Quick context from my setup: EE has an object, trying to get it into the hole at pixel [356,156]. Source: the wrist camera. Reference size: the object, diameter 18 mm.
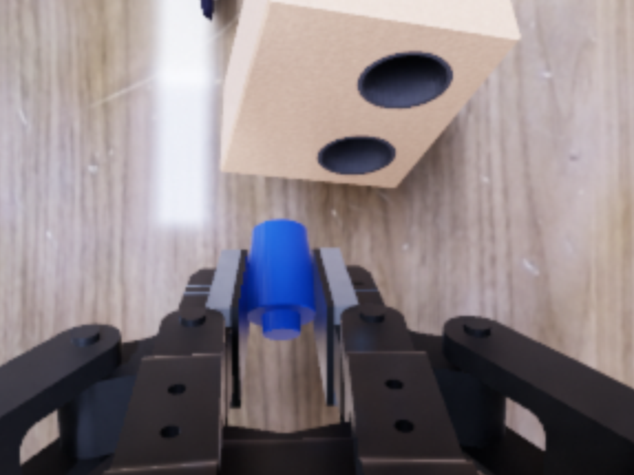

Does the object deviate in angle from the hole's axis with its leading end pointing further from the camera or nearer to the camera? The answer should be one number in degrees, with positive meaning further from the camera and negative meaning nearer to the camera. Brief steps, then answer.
Leading end at [279, 231]
20 mm back along its center line: [281, 302]
If it were straight, that would be at [280, 304]
The difference has a component of 1.5 px nearer to the camera
At about 1.17 px/mm, that's 1.5 / 1.17 = 1.3 mm
Its back end leans asin(1.3 / 20) = 4° that way, so its leading end points further from the camera
=> 4

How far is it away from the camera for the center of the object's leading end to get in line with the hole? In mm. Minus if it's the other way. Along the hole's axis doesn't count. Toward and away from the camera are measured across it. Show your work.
Leading end at [279, 231], hole at [356, 156]
Gap along the axis ≈ 25.9 mm
Pushed straight in, it lands at [279, 150]
Its miss has a component of 9.5 px nearer to the camera
Scale that way ≈ 1.68 px/mm
Offset = 9.5 / 1.68 = 5.7 mm
=> 5.7
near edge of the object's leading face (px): [277, 218]
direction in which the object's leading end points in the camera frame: [-0.03, -0.82, 0.58]
